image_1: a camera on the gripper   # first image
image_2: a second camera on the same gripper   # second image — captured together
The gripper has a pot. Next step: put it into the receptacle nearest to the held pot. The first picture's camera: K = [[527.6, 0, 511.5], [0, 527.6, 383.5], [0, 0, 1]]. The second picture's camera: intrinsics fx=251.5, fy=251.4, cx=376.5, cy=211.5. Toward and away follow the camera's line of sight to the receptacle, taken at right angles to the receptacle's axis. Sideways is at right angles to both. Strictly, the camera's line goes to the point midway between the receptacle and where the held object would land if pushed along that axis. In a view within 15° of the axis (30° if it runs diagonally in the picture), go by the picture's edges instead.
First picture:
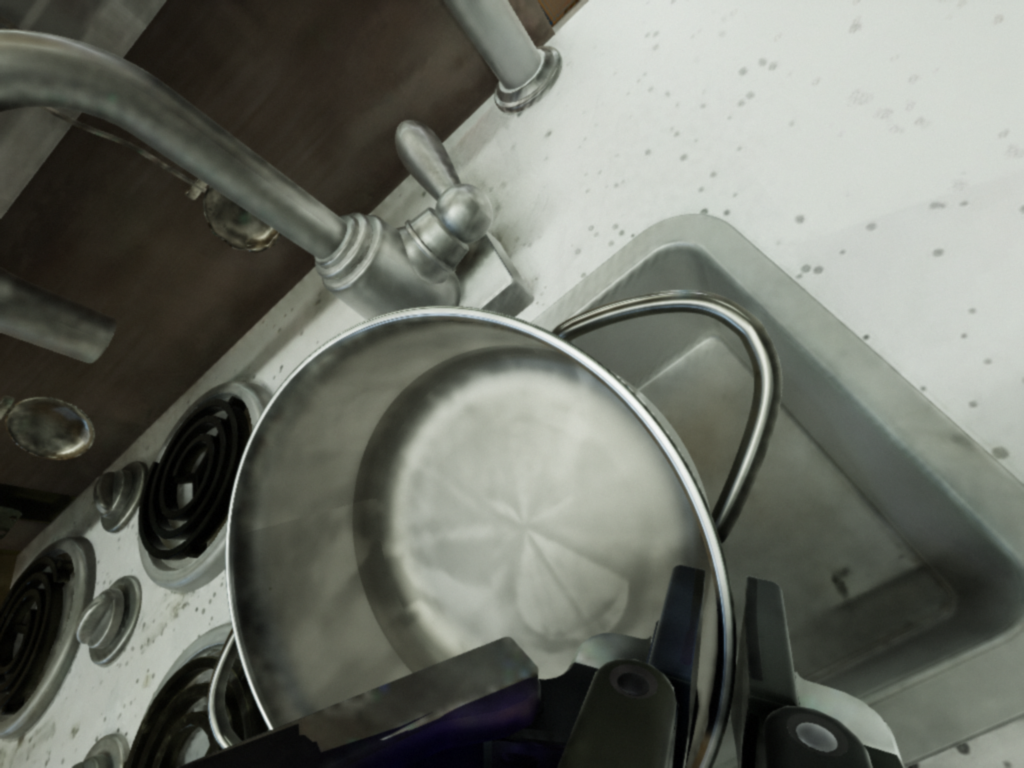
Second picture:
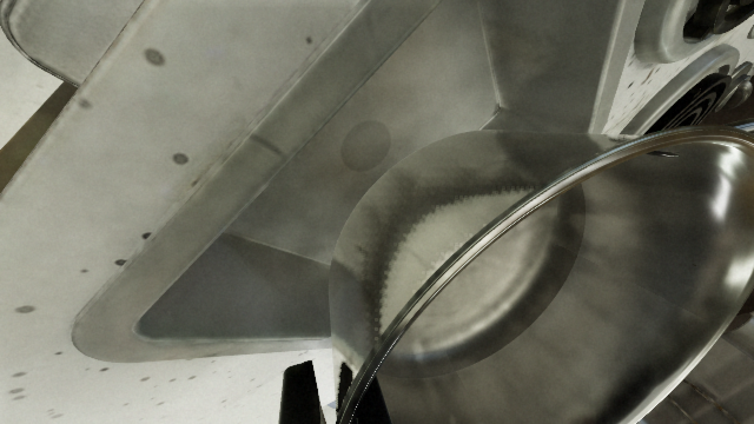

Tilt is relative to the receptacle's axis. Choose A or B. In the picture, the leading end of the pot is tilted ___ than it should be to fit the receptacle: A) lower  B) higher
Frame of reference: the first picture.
B

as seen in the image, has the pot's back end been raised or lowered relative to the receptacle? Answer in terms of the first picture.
it's been lowered.

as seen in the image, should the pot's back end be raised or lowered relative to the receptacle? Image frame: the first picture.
it should be raised.

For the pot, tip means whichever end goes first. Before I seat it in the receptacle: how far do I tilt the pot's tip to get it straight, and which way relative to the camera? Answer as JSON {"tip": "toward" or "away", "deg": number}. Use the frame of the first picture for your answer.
{"tip": "toward", "deg": 14}

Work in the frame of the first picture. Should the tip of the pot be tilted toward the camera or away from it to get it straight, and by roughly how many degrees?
Toward the camera, 14°

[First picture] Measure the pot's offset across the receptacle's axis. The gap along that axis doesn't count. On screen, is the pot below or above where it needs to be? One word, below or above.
above

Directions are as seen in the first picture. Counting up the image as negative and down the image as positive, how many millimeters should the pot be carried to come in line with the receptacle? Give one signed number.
+5.2 mm

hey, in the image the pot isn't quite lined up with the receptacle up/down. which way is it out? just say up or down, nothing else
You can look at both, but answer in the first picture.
up

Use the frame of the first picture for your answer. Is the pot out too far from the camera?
No

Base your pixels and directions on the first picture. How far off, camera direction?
5.7 mm too close to the camera.

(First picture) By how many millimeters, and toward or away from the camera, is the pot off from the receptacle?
5.7 mm toward the camera.
